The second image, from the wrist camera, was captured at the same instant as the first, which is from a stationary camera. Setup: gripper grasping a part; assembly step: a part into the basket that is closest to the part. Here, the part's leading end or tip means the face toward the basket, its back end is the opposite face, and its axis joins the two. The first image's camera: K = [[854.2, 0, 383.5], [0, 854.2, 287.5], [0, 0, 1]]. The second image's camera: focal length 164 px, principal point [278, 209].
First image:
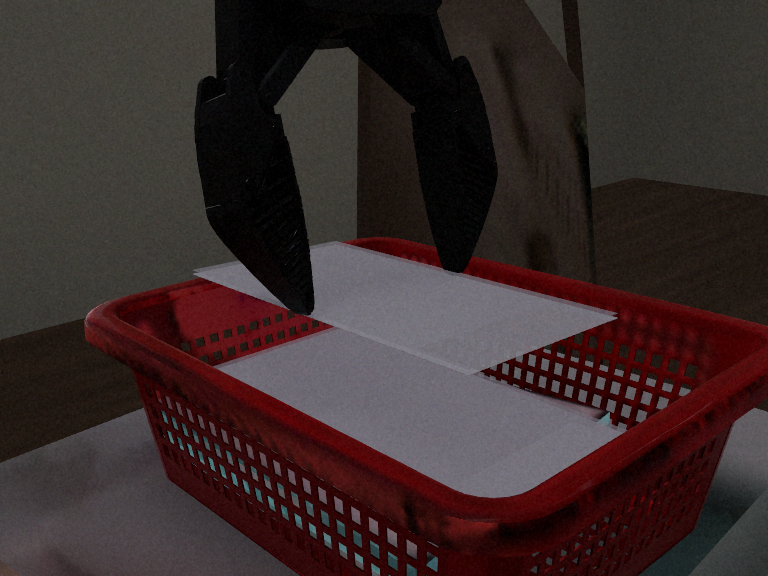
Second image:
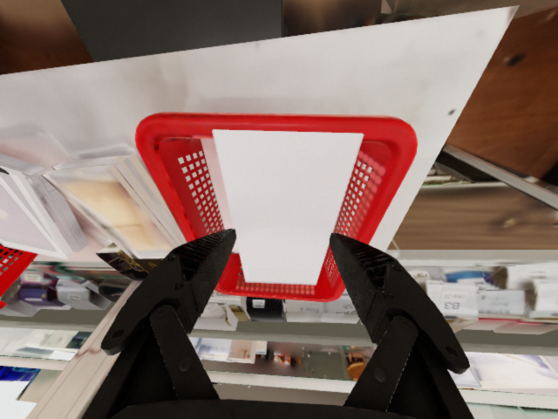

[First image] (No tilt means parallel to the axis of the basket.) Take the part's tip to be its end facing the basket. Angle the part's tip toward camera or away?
away
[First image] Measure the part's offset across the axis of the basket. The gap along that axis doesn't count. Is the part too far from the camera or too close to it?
Too far from the camera, by 27 mm.
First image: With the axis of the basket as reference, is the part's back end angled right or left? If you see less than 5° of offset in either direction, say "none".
none
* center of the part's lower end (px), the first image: [385, 294]
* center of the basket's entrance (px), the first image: [413, 325]
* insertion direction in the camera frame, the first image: [0.01, 0.95, 0.30]
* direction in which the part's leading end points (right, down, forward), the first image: [0.00, 0.96, 0.28]
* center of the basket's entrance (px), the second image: [272, 248]
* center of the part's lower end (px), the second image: [282, 234]
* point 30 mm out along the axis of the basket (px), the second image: [269, 275]
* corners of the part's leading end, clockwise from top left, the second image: [213, 129], [362, 133], [315, 283], [245, 280]
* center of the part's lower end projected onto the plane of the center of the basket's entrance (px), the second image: [283, 230]
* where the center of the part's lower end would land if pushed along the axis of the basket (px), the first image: [386, 303]
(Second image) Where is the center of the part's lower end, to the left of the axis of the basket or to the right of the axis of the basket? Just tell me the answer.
right
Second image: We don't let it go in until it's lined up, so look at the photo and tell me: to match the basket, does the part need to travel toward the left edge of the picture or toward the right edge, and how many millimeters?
Toward the left edge, 9 mm
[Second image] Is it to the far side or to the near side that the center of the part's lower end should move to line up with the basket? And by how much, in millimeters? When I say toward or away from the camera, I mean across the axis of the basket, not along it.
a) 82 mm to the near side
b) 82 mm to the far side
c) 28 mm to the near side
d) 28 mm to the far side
d
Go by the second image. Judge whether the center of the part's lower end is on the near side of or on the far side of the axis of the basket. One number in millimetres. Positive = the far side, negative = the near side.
-28
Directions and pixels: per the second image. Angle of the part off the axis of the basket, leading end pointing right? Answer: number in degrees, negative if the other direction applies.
-1
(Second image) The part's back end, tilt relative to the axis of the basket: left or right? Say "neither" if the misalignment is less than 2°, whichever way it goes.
neither
